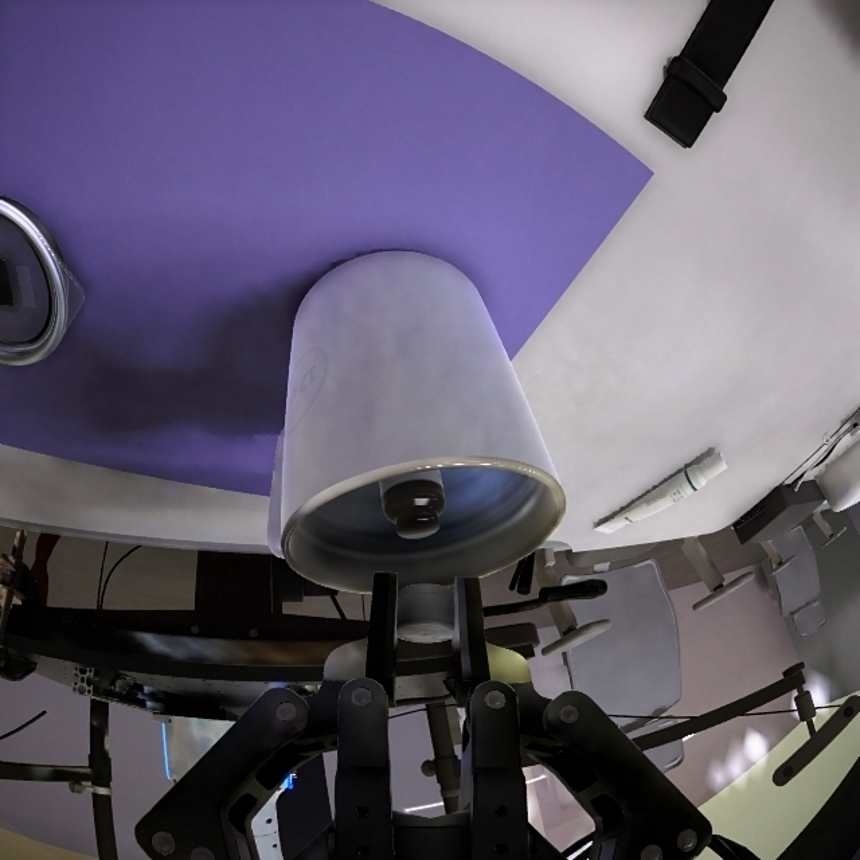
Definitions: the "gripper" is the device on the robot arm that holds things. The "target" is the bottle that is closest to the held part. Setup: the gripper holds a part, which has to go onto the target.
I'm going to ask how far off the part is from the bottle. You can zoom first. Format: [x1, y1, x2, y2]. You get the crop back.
[310, 480, 490, 660]
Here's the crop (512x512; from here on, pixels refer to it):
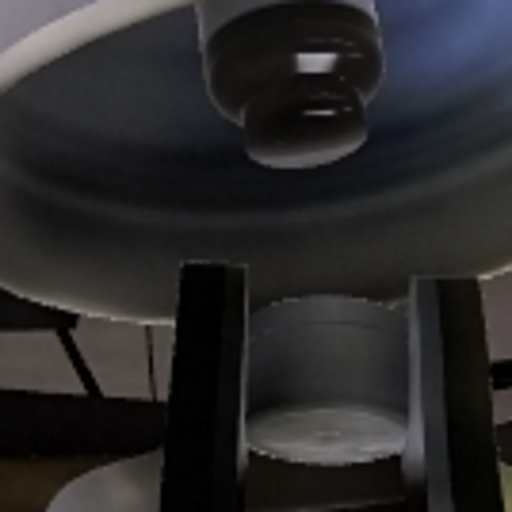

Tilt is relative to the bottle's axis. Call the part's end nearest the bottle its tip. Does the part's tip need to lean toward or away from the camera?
It needs to lean toward the camera.

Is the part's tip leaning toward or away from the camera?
It's leaning away from the camera.

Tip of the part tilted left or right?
Right

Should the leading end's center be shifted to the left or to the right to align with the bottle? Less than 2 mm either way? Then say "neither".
neither

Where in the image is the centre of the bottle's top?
(307, 140)

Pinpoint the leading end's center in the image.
(328, 333)

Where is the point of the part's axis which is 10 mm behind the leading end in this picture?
(328, 410)

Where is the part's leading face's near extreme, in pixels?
(323, 294)

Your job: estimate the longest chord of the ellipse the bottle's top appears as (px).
124 px

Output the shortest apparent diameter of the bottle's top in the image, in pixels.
55 px

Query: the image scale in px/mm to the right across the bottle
7.7

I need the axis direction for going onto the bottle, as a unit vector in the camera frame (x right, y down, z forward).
[-0.17, -0.76, 0.62]

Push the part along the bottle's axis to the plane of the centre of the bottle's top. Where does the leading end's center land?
(295, 140)

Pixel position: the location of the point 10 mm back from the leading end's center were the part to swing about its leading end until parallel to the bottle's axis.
(342, 412)
